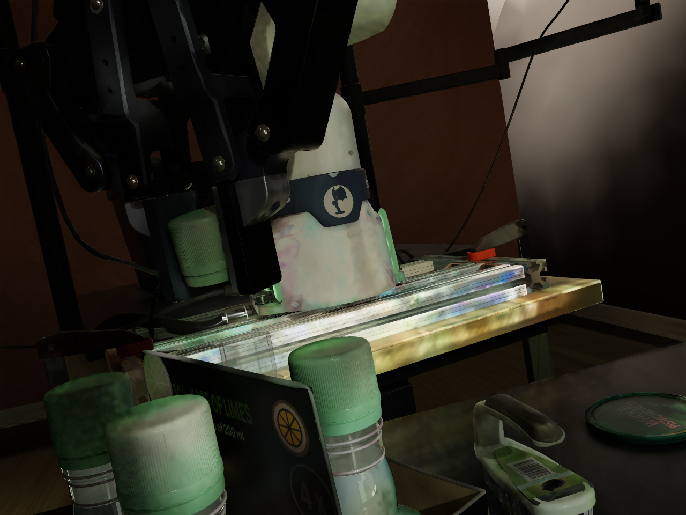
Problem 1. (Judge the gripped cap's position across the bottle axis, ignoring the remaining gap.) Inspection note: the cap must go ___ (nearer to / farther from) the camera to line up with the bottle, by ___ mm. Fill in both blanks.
Farther from, 8 mm
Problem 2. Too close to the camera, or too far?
Too close.
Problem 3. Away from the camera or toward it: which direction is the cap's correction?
Away from the camera.
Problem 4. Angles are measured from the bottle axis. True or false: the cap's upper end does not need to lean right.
false
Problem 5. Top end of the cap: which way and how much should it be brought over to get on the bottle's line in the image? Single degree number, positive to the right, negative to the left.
6°
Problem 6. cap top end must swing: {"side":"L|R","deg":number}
{"side":"R","deg":6}
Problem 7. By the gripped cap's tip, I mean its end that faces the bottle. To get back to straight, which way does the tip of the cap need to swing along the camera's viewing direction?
Toward the camera
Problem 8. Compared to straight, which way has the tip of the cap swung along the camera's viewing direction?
Away from the camera
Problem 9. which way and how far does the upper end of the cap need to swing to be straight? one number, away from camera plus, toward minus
+9°
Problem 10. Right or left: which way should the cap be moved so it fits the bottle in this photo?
right
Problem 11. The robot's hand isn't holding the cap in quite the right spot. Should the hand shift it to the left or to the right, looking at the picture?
It should shift it to the right.
